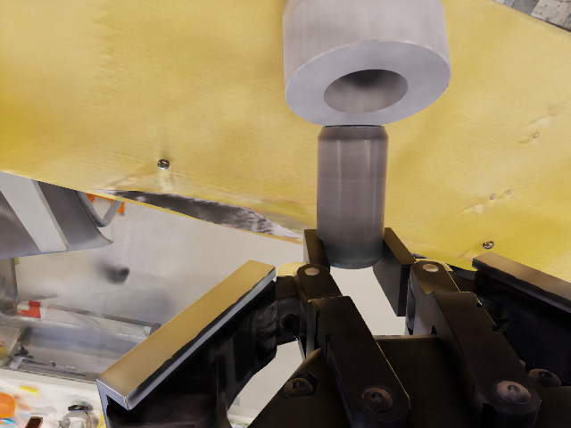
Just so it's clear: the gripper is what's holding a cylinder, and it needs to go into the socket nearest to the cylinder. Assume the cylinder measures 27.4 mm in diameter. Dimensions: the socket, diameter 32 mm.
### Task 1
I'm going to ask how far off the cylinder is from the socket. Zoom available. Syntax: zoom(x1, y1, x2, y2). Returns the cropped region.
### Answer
zoom(140, 0, 420, 280)
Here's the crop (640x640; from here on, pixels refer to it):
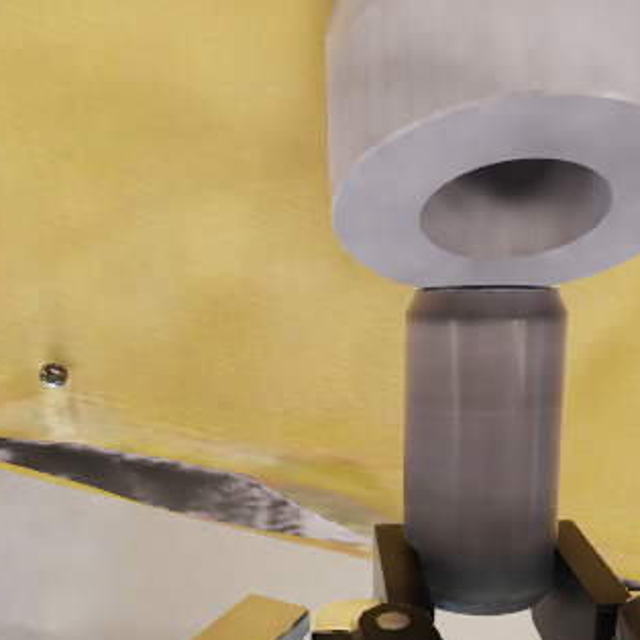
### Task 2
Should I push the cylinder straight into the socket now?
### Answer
Not yet. Tilt the cylinder's rear end 6° to the right and 28° toward the viewer, pivoting on its leading end. Shift the cylinder 0.55 cm to the right. Then push it straight in.
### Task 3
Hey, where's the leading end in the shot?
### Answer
[485, 288]
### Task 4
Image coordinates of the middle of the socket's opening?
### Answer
[514, 213]
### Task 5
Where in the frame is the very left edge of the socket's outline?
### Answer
[419, 226]
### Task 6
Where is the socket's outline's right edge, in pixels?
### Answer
[612, 201]
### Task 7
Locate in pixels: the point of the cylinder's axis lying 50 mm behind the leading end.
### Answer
[477, 569]
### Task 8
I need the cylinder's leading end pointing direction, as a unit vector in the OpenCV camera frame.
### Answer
[-0.02, -0.96, -0.27]
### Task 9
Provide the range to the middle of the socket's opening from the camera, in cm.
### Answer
16.0 cm
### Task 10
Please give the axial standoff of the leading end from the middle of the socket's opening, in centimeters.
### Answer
1.30 cm
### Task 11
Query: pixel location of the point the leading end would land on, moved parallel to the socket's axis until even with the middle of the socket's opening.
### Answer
[481, 218]
